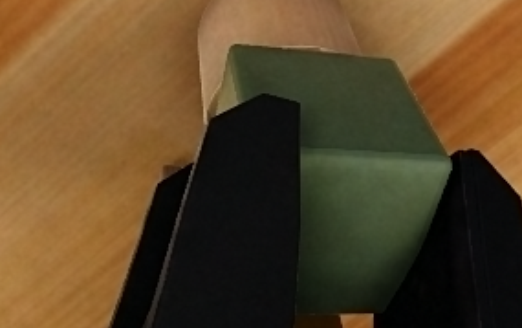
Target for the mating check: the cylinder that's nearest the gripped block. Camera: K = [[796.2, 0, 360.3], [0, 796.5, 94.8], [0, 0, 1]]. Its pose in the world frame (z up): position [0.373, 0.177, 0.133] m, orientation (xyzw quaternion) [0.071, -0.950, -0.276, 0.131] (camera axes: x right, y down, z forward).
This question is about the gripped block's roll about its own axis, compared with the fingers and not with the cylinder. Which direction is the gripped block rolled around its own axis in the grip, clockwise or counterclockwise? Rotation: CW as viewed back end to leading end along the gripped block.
Counterclockwise

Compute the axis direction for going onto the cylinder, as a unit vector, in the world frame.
[0.00, 0.00, -1.00]

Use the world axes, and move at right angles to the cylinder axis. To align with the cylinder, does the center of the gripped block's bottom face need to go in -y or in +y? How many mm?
0.3 mm +y

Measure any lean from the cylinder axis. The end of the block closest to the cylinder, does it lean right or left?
It leans left.

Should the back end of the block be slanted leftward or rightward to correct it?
It should be slanted leftward.

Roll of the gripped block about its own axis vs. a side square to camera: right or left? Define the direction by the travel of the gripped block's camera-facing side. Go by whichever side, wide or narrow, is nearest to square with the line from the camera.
Right

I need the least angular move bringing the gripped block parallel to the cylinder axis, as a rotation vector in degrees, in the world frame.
[-1, 1, 0]

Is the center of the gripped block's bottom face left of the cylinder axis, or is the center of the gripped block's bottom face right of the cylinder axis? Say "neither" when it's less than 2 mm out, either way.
neither
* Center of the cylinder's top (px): (294, 123)
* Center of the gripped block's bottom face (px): (297, 126)
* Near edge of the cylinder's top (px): (276, 48)
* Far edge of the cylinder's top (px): (311, 188)
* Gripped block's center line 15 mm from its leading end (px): (315, 184)
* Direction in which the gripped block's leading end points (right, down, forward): [-0.24, -0.53, 0.81]
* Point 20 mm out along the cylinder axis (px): (315, 204)
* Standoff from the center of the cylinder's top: 1.2 mm
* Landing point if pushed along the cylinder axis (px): (296, 121)
